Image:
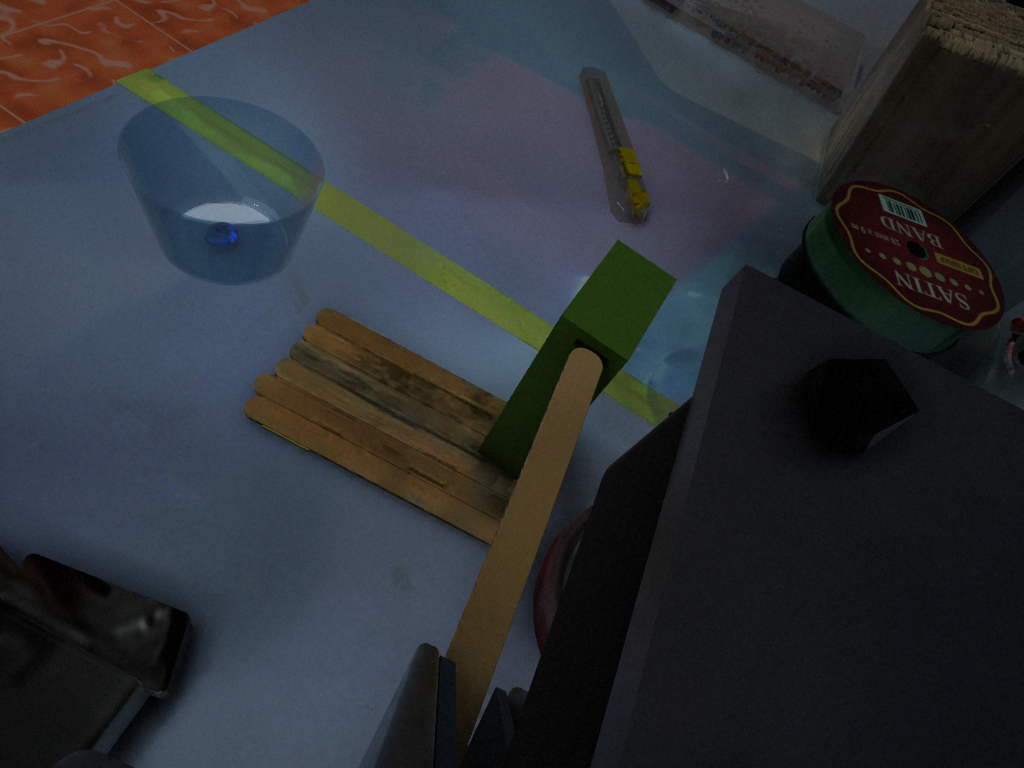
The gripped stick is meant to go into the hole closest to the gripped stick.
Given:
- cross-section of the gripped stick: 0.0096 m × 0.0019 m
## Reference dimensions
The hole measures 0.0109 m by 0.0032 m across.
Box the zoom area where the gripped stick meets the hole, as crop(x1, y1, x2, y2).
crop(460, 270, 650, 460)
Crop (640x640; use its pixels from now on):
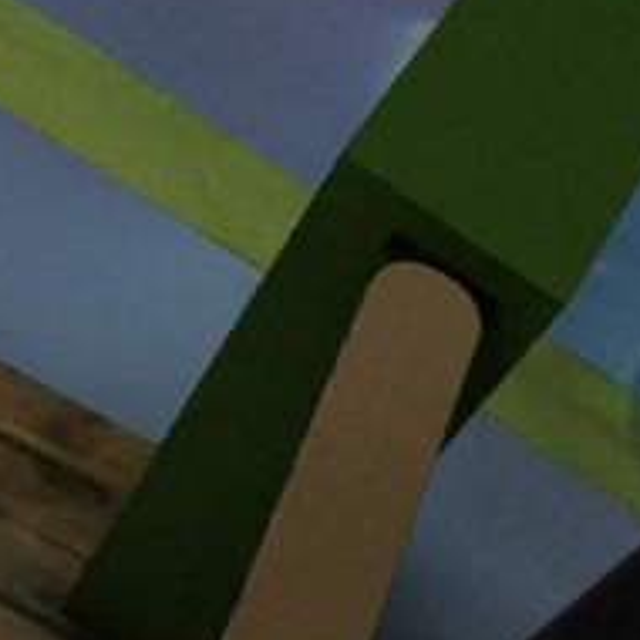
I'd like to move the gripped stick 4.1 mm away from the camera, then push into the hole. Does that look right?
Not yet. Swing the gripped stick's back end 9 deg left, pivoting on its leading end. Then make that move, and guide it straight in.
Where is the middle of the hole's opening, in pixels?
(442, 277)
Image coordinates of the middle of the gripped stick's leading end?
(436, 278)
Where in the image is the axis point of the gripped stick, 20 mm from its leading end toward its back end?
(363, 467)
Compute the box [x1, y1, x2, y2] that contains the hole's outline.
[380, 229, 505, 325]
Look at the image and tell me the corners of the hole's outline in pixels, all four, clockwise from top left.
(395, 229), (505, 304), (488, 325), (380, 251)
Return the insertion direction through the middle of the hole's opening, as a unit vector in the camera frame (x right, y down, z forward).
[0.48, -0.65, 0.59]
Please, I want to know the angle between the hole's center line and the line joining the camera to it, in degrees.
47 deg
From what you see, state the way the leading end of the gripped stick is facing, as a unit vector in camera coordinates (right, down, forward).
[0.34, -0.73, 0.59]
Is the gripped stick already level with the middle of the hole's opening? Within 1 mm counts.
No
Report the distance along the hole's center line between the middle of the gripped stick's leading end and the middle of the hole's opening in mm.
4.2 mm
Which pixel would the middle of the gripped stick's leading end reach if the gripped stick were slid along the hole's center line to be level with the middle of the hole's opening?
(457, 246)
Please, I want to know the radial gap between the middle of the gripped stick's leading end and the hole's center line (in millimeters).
4.1 mm
